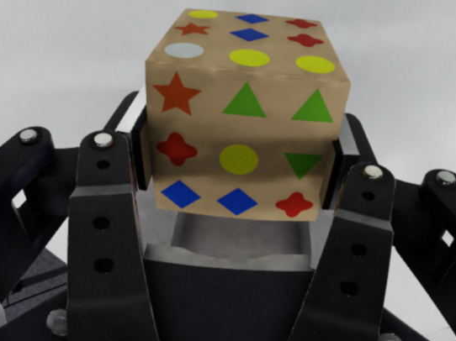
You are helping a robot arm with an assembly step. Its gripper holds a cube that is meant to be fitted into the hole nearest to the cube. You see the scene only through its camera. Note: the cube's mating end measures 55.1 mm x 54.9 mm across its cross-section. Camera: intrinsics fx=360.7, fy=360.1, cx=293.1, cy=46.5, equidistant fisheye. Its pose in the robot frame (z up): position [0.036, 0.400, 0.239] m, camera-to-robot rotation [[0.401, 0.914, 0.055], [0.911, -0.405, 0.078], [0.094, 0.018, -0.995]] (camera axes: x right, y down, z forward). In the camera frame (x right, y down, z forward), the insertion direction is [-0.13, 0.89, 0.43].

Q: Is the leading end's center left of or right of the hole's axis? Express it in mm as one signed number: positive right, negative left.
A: -2.3
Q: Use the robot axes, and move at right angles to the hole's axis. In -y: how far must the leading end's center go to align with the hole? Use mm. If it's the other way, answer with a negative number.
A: -2.0
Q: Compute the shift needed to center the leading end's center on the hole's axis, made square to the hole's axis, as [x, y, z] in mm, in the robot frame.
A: [1.0, 2.0, -0.3]
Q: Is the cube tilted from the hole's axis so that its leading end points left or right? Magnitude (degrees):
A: right, 1 deg
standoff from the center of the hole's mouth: 25.7 mm
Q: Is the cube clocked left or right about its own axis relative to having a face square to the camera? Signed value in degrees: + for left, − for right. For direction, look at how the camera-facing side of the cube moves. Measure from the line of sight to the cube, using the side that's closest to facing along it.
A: 1
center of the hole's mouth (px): (243,208)
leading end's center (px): (240,168)
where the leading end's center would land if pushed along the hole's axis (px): (238,209)
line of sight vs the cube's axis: 49 deg
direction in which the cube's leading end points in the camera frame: [-0.11, 0.93, 0.35]
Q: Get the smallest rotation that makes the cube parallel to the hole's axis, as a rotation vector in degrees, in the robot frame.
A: [2, 5, -1]
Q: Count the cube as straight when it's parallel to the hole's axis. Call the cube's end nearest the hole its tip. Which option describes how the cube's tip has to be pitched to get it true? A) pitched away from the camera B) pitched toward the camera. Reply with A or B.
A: A
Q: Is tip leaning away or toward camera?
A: toward
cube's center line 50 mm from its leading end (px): (247,48)
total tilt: 5 deg
